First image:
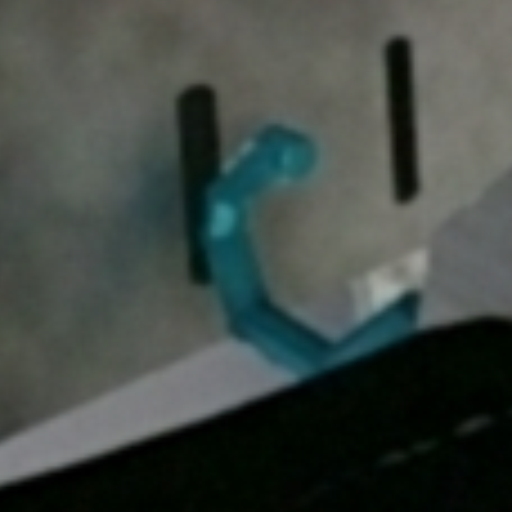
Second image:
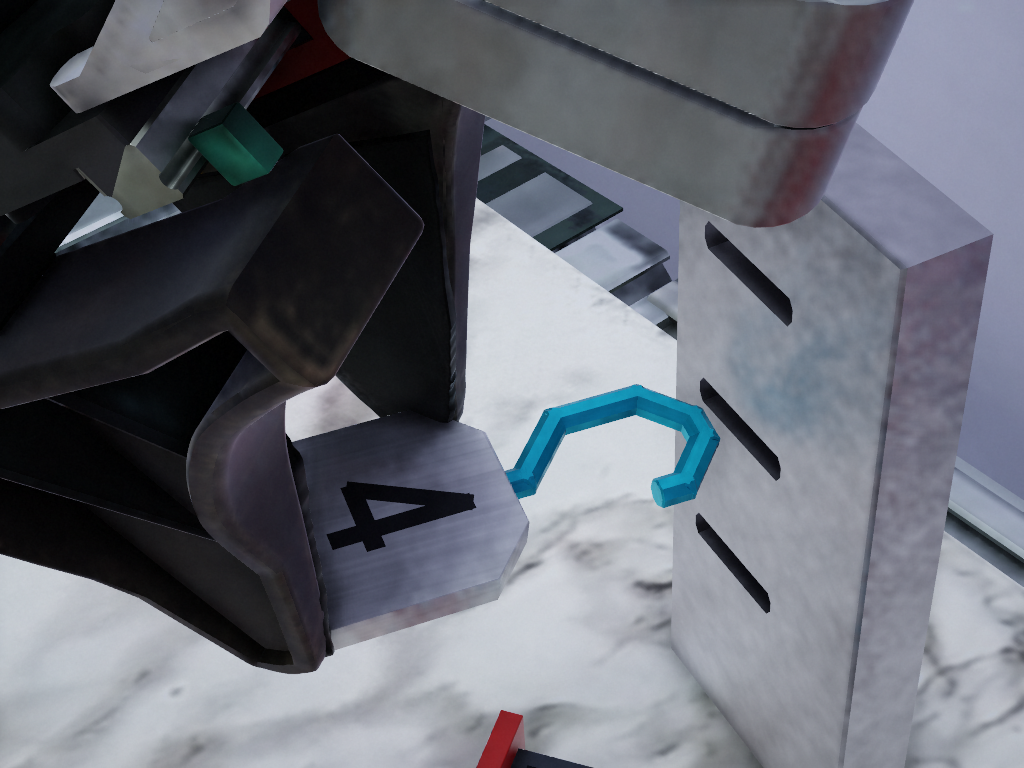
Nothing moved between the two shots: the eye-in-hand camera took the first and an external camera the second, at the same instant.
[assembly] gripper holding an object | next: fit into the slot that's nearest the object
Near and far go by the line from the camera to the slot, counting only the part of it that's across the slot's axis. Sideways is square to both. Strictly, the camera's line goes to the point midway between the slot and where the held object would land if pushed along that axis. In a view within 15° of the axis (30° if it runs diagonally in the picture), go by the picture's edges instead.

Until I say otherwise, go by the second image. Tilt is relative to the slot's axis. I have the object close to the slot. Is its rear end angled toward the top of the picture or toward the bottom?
Top
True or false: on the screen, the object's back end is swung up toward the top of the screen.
True
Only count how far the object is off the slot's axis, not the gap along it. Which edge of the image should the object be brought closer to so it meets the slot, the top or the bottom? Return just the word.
bottom
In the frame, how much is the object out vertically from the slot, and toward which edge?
2 mm, toward the top edge
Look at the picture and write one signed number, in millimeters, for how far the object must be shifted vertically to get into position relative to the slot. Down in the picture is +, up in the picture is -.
+2 mm
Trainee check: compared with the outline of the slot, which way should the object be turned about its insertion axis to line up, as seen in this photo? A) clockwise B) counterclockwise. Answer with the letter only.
B
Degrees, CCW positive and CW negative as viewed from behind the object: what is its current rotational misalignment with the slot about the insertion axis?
-11°
